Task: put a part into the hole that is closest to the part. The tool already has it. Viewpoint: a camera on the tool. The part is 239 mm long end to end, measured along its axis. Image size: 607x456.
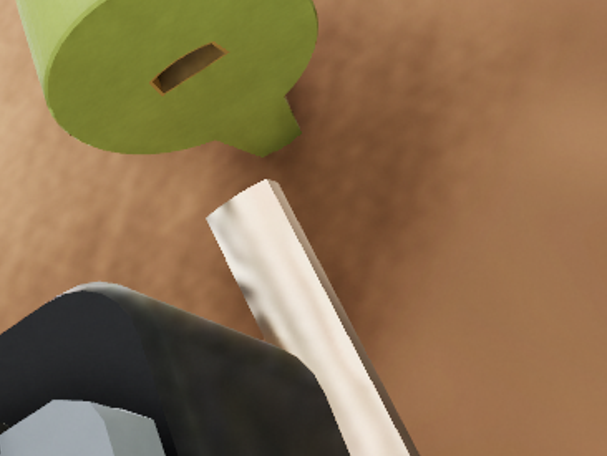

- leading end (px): (239, 200)
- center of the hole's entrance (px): (186, 67)
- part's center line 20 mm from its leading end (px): (292, 304)
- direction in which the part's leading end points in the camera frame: [-0.44, -0.82, 0.37]
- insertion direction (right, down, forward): [-0.34, -0.79, 0.52]
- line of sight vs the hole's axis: 52°
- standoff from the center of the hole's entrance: 29.9 mm
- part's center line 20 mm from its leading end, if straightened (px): (280, 302)
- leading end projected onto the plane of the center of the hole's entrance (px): (187, 66)
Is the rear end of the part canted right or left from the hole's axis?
right
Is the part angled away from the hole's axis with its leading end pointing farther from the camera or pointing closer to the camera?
closer
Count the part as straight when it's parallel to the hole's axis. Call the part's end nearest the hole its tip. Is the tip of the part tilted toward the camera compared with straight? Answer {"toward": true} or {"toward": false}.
{"toward": true}
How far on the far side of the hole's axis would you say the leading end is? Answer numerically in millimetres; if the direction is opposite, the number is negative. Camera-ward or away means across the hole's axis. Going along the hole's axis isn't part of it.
-0.1
